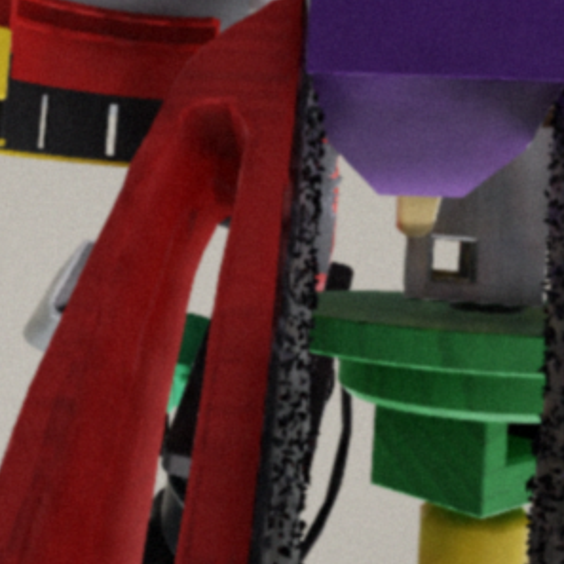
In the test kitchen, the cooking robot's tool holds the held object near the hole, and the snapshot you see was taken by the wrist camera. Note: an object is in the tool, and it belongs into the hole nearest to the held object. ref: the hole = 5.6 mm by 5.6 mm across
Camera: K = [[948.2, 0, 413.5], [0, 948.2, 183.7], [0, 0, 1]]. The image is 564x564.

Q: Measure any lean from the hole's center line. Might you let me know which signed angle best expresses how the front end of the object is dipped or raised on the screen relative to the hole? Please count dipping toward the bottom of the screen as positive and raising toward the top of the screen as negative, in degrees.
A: +9°
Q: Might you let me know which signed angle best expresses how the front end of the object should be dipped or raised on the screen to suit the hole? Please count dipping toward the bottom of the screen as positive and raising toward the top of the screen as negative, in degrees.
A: -9°
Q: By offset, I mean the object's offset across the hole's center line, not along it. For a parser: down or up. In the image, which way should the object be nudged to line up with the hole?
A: down
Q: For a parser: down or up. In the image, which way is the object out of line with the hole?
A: up
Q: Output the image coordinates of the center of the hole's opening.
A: [452, 260]
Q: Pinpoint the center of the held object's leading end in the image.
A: [414, 219]
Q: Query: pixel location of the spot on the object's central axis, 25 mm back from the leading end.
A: [418, 184]
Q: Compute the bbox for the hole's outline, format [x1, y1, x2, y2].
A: [430, 237, 474, 282]
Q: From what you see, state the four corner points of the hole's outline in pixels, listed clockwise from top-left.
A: [433, 237], [474, 240], [471, 282], [430, 279]
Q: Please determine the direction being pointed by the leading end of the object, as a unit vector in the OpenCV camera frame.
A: [-0.02, 0.19, 0.98]
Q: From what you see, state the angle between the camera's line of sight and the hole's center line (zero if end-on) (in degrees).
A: 4
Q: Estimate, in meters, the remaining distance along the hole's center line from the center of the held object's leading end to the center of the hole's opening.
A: Can't tell exactly when looking along the axis: about 0.0000 to 0.0090 m. A look from the side would help.
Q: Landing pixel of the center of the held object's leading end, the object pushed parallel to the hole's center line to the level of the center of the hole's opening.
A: [413, 219]
